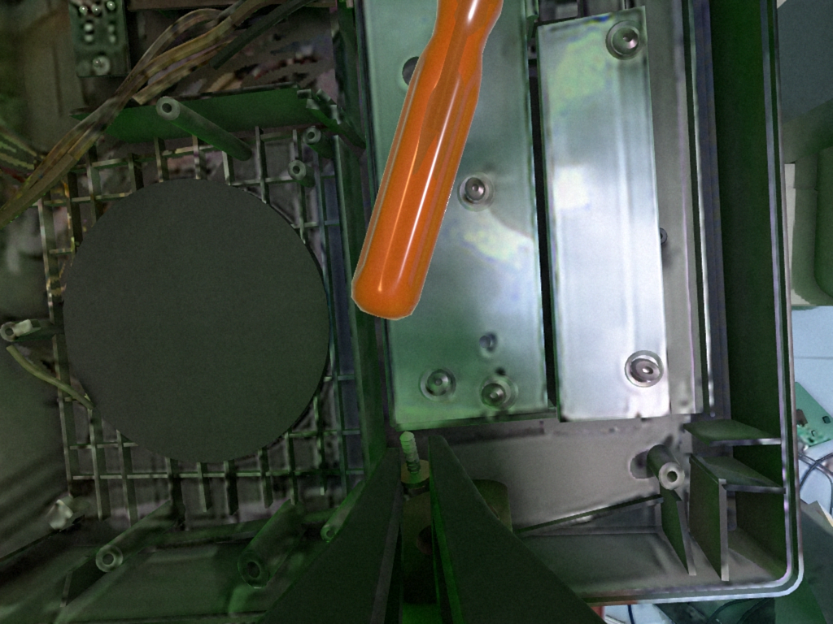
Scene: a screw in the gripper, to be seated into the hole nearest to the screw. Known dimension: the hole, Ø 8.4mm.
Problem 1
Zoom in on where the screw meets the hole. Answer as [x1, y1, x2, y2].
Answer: [340, 430, 510, 600]
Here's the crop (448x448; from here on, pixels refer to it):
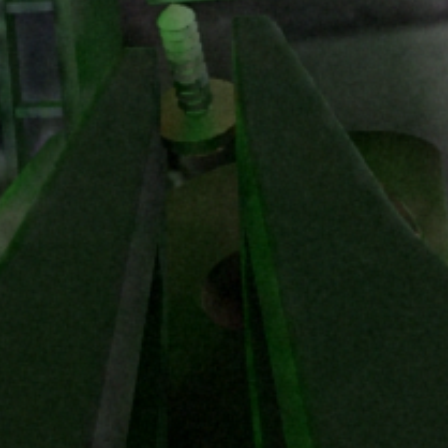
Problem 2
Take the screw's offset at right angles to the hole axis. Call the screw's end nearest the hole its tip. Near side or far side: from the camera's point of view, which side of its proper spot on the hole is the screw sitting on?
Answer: Far side
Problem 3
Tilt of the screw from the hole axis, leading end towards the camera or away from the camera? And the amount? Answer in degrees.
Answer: towards, 0.6°
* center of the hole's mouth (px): (249,286)
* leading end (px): (203,134)
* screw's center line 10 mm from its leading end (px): (179,34)
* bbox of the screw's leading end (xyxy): [157, 103, 250, 167]
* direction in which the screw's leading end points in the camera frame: [0.19, 0.91, 0.36]
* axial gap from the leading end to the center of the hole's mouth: 13 mm
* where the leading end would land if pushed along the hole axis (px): (245,249)
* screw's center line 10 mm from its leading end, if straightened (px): (169,39)
